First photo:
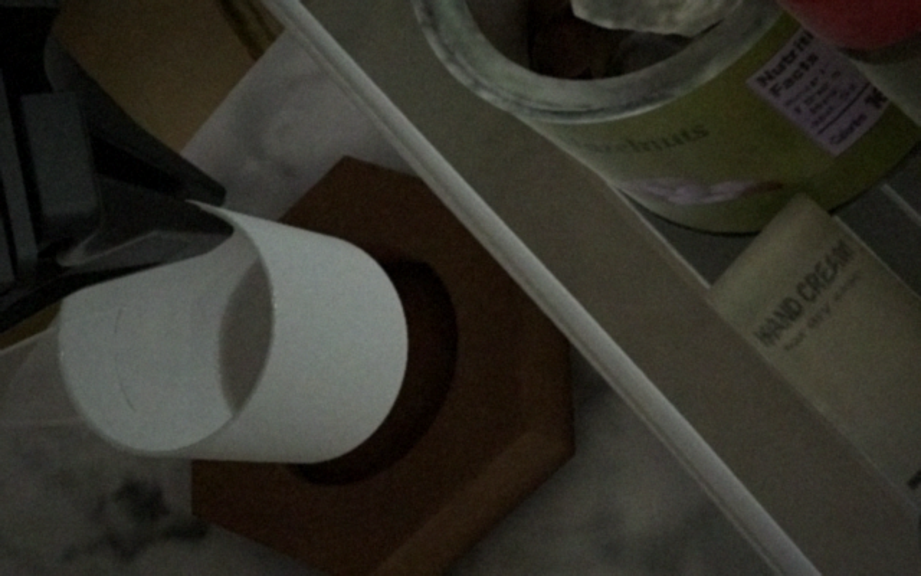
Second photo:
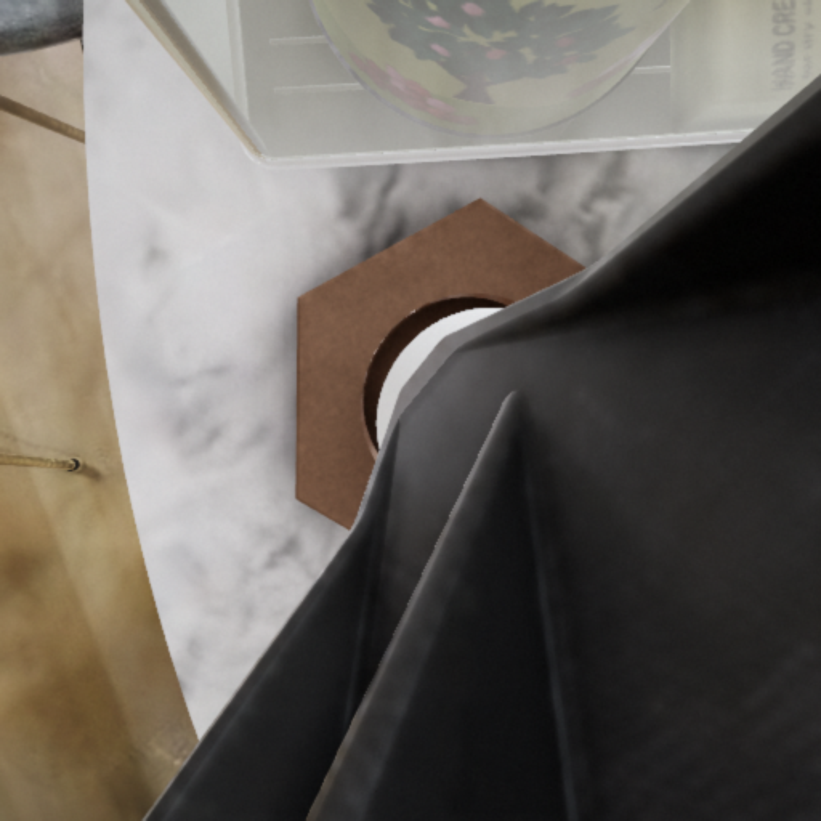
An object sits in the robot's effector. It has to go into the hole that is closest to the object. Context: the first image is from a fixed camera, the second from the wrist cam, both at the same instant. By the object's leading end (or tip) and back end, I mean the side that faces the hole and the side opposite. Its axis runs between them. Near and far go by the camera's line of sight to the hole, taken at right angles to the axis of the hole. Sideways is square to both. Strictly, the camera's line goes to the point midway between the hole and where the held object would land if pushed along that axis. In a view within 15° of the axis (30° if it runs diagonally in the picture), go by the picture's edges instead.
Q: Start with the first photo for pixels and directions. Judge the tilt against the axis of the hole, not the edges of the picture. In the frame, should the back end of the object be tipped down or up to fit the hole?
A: up
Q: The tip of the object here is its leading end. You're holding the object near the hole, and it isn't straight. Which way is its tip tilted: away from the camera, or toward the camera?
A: away
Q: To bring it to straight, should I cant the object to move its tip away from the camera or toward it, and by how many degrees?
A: Tip toward the camera, 8°
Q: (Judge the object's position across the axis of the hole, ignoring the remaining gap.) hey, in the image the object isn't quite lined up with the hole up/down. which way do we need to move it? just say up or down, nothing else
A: up
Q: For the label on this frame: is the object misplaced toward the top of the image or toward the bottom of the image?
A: Bottom
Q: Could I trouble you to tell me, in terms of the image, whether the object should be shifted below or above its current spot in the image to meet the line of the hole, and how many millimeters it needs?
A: Above, 0.9 mm
